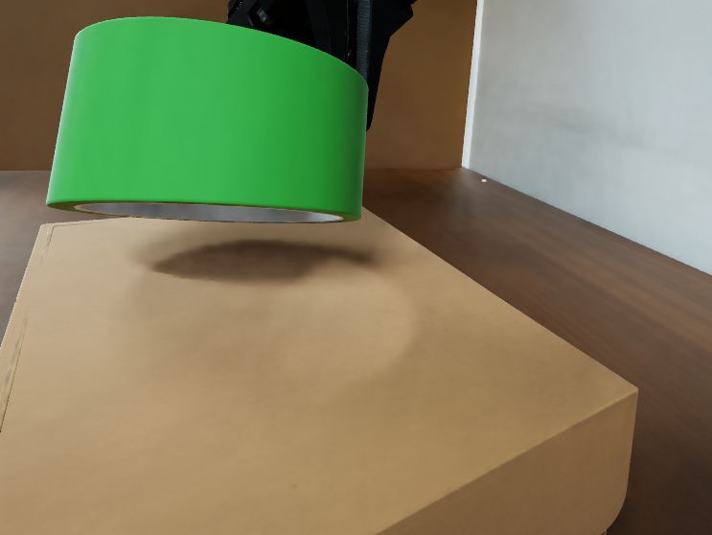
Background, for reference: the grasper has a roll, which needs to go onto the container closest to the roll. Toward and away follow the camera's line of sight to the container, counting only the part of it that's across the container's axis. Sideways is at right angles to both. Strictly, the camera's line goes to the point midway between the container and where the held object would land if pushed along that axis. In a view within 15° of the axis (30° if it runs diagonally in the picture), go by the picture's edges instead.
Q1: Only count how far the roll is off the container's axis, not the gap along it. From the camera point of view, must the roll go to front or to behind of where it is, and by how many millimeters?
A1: To front, 12.9 mm

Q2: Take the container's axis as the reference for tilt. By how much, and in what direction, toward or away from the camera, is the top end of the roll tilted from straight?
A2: 21° away from the camera

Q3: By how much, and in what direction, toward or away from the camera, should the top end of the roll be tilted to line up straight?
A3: 21° toward the camera

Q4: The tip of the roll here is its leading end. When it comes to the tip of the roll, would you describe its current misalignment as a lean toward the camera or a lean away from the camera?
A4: Toward

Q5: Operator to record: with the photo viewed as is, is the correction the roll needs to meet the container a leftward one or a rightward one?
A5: Rightward

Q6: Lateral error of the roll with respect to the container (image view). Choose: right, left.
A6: Left

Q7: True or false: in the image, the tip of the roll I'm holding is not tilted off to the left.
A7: False
